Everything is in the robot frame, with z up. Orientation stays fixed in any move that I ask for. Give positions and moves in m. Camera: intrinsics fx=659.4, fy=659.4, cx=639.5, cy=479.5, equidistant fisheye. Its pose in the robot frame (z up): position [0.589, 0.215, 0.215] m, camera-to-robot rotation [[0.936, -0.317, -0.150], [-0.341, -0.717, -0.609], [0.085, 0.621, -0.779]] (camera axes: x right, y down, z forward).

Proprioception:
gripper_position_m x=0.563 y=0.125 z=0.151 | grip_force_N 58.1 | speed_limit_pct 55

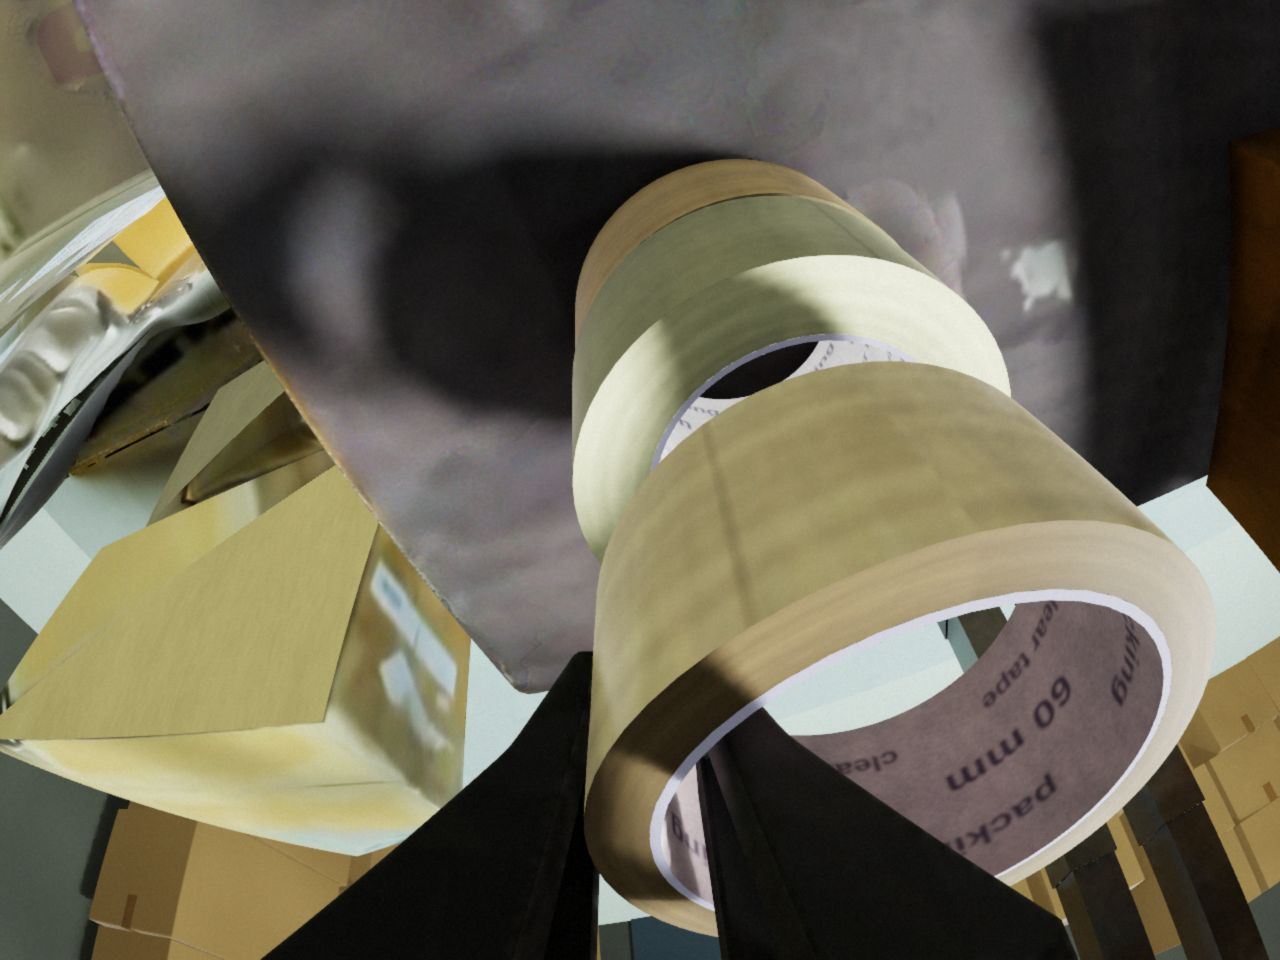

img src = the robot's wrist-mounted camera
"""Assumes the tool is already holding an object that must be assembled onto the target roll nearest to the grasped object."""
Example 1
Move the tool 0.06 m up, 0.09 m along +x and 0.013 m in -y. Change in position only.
x=0.090 y=-0.013 z=0.060
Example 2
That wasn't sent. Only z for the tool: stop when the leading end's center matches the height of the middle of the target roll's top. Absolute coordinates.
x=0.563 y=0.125 z=0.108
